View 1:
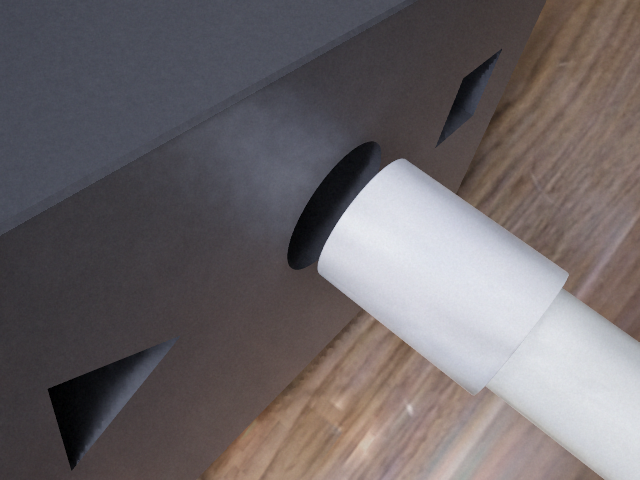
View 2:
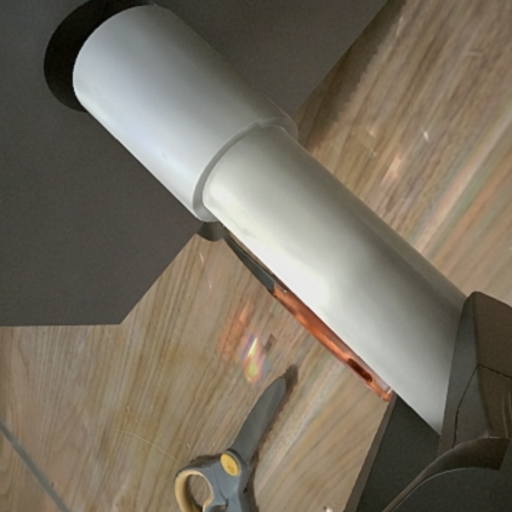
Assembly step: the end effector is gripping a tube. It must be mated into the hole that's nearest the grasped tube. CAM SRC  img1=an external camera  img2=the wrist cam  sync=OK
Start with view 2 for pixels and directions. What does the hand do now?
Swing the tube's back end 4 deg closer to the camera, pivoting on its leading end. Move the tube 3 mm down in the image. Then guide it straight in.
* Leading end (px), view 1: x=362, y=217
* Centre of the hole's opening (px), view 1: x=336, y=207
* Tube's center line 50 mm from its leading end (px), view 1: x=543, y=352
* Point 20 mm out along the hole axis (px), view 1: x=405, y=254
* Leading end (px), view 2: x=133, y=63
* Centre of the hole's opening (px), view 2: x=112, y=56
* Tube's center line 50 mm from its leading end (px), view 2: x=264, y=186
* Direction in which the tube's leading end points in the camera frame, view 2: [-0.72, -0.66, 0.18]
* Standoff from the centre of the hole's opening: 6 mm
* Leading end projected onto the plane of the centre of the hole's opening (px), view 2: x=119, y=49
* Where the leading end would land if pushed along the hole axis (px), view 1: x=342, y=203
